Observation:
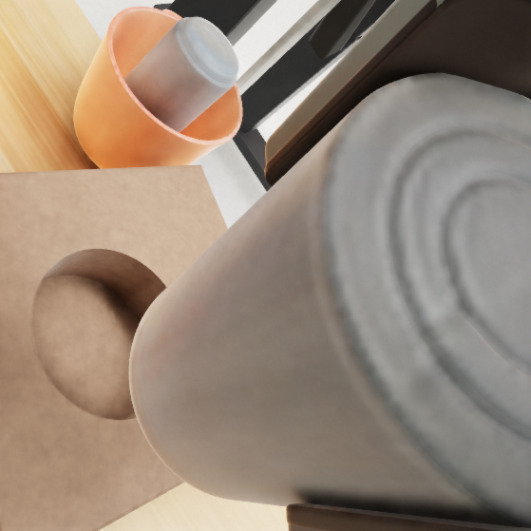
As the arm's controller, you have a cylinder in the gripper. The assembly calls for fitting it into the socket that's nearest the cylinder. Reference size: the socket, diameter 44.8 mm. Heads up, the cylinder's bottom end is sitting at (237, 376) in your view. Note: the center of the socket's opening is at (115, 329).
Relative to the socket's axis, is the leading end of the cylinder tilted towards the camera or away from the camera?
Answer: away
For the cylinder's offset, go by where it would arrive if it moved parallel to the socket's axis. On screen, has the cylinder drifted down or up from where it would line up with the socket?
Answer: Down
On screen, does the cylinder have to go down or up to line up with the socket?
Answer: Up
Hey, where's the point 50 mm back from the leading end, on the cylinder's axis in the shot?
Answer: (436, 306)
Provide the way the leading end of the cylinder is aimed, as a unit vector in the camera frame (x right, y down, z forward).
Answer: [-0.32, 0.35, 0.88]
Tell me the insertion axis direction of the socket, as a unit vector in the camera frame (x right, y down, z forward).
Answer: [-0.56, 0.39, 0.73]
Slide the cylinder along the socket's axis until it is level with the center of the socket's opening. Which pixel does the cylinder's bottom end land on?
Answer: (133, 412)
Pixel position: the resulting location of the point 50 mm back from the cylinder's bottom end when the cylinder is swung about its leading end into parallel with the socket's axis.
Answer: (504, 283)
